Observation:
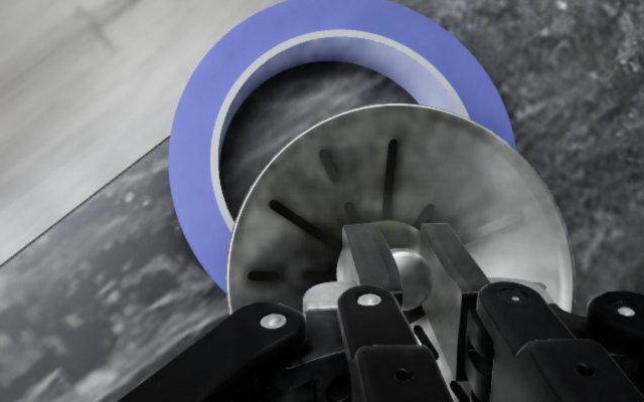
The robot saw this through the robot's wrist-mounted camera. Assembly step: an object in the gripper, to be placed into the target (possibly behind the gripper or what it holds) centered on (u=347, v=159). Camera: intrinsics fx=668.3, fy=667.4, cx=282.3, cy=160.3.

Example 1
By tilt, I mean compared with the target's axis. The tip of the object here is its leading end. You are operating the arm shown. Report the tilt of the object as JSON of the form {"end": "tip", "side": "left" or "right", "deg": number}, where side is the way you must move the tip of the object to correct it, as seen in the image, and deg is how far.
{"end": "tip", "side": "left", "deg": 2}
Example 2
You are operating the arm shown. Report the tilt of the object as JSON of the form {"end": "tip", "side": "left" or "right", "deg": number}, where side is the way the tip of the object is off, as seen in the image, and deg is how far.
{"end": "tip", "side": "right", "deg": 2}
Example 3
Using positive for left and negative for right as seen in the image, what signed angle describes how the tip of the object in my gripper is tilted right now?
-2°
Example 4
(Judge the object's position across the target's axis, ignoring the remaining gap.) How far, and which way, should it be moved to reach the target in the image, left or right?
7.3 mm left
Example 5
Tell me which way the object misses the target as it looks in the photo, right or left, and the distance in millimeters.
Right, 7.3 millimeters
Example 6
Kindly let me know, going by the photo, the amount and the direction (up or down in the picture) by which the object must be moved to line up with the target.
Up, 33.0 mm
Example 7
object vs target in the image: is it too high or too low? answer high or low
low
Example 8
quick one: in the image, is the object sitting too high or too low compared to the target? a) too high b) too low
b
